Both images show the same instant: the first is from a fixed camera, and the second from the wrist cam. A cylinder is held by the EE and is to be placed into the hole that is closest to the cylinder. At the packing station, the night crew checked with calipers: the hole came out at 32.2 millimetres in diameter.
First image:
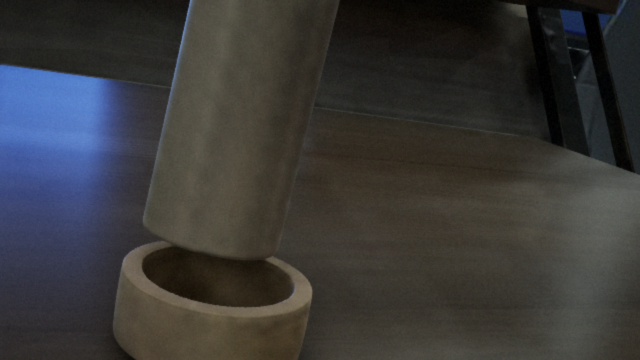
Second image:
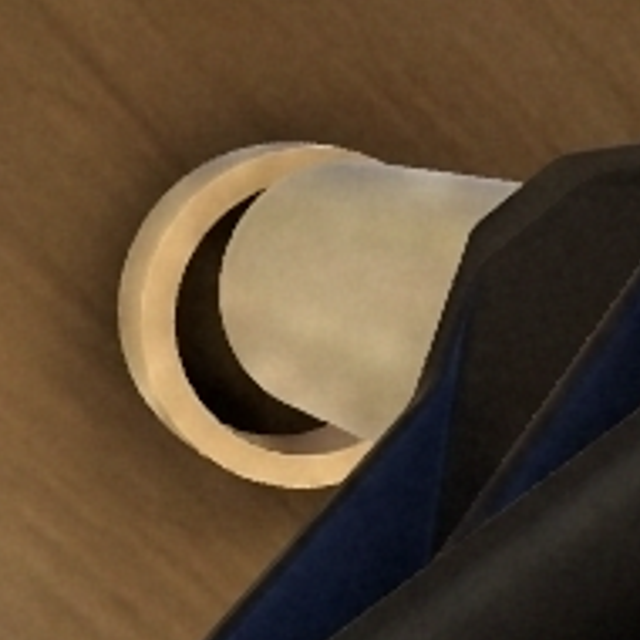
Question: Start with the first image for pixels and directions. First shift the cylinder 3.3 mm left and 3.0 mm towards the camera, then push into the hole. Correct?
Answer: No. That move goes the wrong way. Swing the cylinder's tail end 3 degrees left and 4 degrees towards the camera, pivoting on its leading end. Shift the cylinder 3.3 mm right and 3.0 mm towards the camera. Then guide it straight in.
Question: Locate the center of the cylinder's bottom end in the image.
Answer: (210, 237)
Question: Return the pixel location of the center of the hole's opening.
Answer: (219, 273)
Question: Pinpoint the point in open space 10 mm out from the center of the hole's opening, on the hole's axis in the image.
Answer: (227, 229)
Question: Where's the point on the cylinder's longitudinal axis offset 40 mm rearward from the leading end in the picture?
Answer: (254, 53)
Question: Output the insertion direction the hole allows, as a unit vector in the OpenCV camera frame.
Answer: [-0.20, 0.95, 0.22]
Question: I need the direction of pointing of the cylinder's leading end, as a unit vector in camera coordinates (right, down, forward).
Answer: [-0.25, 0.96, 0.15]
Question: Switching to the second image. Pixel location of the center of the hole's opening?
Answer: (313, 318)
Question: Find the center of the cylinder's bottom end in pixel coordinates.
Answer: (340, 286)
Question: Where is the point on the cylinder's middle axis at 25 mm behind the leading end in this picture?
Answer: (425, 313)
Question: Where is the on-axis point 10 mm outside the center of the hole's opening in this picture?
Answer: (336, 327)
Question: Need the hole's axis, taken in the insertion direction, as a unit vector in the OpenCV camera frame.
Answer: [-0.37, -0.07, 0.93]
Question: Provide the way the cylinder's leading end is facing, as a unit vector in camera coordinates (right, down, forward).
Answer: [-0.44, -0.09, 0.89]
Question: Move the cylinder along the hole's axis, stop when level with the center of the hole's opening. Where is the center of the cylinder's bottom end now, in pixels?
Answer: (324, 281)
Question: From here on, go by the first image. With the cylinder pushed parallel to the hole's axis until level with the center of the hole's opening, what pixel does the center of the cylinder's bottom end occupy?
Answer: (205, 265)
